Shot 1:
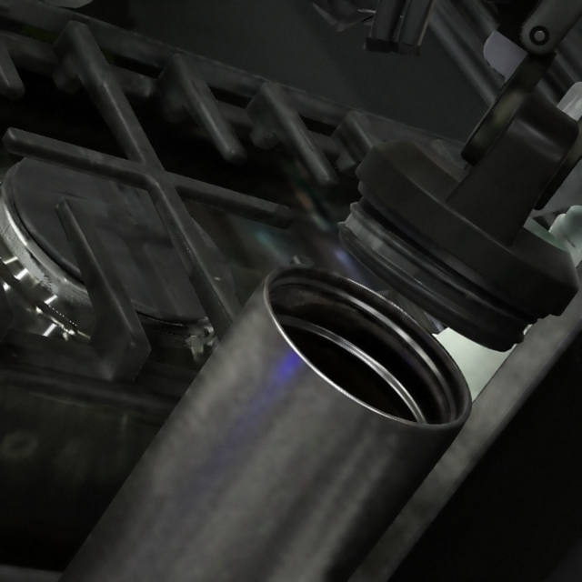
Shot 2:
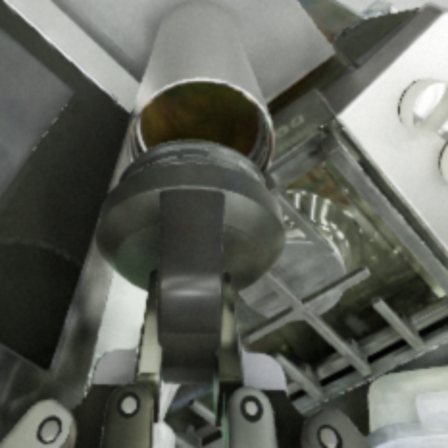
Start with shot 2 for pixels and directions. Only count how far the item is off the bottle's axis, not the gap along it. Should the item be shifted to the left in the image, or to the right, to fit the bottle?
It should be shifted to the right.

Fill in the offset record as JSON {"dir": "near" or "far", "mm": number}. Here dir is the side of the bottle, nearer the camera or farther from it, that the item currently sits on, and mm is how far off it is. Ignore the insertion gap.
{"dir": "far", "mm": 7.7}

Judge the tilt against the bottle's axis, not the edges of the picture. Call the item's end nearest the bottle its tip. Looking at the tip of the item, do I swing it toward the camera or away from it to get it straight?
Away

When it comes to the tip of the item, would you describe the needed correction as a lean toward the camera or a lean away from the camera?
Away
